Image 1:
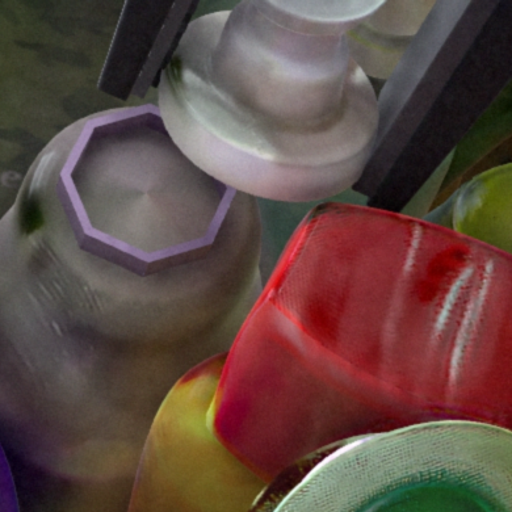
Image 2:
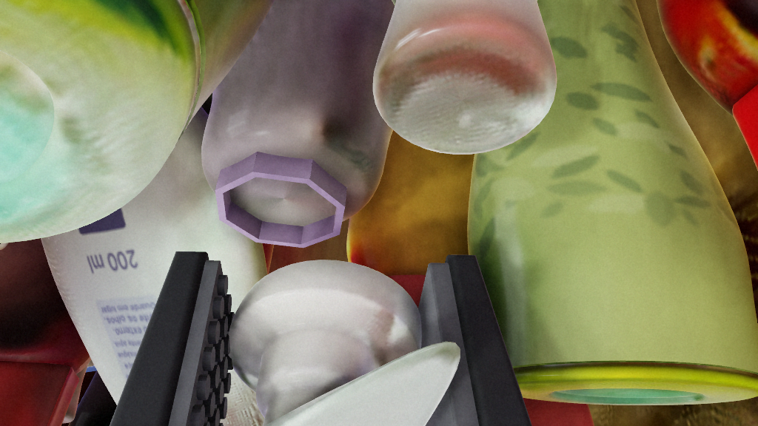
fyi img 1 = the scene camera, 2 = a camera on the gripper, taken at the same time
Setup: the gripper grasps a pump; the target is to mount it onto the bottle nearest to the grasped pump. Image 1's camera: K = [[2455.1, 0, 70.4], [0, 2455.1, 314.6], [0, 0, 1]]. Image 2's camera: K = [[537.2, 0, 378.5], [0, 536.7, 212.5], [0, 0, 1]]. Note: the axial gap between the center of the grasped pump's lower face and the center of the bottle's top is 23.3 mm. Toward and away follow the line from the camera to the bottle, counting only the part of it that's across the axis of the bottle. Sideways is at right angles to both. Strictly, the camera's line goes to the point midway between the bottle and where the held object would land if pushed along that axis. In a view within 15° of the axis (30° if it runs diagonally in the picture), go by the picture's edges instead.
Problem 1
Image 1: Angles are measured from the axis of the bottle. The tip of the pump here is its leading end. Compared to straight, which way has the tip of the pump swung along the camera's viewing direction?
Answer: Toward the camera
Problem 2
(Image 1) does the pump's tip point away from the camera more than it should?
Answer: no
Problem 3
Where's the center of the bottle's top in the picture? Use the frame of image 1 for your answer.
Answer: [148, 181]
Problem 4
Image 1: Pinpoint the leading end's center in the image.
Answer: [262, 125]
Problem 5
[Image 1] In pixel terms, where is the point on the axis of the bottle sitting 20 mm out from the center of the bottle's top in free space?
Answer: [172, 116]
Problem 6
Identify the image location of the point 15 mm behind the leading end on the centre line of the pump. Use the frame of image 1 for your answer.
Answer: [296, 44]
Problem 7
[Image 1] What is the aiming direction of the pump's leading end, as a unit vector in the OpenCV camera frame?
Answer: [-0.25, 0.67, 0.70]
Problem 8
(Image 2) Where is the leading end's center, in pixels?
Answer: [331, 325]
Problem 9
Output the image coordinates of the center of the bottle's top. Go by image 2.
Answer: [280, 213]
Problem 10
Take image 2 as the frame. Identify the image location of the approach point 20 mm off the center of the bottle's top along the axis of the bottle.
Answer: [263, 306]
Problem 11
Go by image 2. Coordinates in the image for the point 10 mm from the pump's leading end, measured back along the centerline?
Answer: [326, 372]
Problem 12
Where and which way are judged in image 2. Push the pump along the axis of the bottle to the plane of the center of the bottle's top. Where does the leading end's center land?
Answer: [342, 213]
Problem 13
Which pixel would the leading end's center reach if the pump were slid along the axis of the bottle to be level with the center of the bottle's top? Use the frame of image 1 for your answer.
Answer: [229, 200]
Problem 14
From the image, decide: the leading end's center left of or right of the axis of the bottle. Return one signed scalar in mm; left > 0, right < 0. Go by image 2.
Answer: -12
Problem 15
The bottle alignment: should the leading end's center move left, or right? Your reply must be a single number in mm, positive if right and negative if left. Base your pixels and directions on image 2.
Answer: -12
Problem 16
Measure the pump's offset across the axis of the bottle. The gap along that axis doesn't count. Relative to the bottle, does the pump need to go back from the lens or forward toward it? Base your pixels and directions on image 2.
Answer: Back from the lens, 3 mm.
